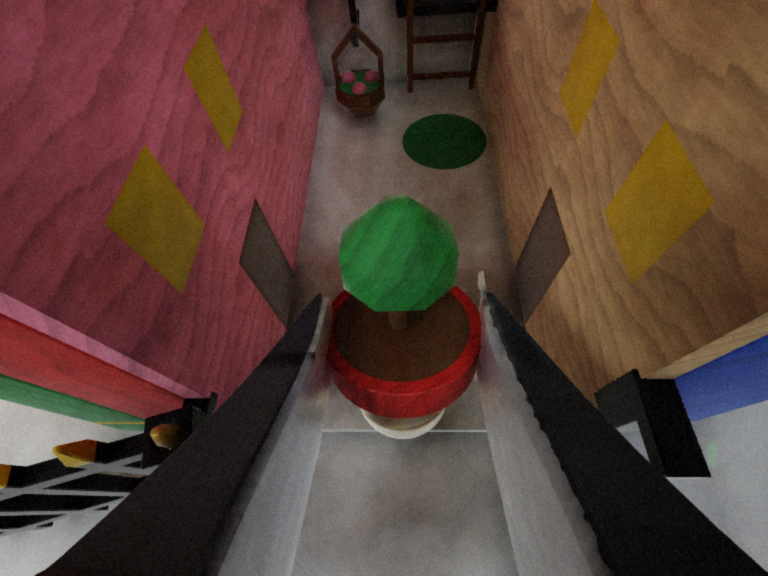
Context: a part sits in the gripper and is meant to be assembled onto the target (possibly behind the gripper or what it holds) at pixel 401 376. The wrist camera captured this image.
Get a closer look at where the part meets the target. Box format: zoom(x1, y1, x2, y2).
zoom(260, 150, 610, 500)
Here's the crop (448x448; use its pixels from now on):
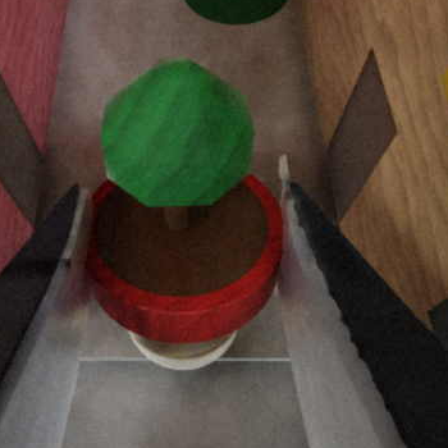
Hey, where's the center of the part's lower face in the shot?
(181, 253)
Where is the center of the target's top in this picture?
(180, 289)
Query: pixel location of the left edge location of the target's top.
(117, 293)
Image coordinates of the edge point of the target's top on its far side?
(176, 230)
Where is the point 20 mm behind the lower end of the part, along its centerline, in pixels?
(178, 182)
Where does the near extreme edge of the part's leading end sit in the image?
(188, 344)
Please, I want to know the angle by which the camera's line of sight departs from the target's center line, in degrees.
17
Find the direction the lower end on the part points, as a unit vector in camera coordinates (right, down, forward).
[0.06, 0.72, 0.69]
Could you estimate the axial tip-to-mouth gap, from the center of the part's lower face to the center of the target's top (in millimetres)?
18.5
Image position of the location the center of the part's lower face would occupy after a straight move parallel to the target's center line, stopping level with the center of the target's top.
(183, 282)
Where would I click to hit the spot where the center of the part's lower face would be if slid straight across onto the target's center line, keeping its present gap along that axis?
(178, 262)
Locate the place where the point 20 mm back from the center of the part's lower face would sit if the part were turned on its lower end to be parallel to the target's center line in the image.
(178, 209)
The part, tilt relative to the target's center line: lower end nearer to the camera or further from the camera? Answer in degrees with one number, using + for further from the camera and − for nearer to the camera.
-16
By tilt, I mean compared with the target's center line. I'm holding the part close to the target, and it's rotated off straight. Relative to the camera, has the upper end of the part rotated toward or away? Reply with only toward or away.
away
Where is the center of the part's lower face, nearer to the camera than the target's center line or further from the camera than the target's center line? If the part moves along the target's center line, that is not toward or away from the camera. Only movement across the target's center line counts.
further
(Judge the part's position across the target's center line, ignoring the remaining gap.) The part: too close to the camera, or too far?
Too far
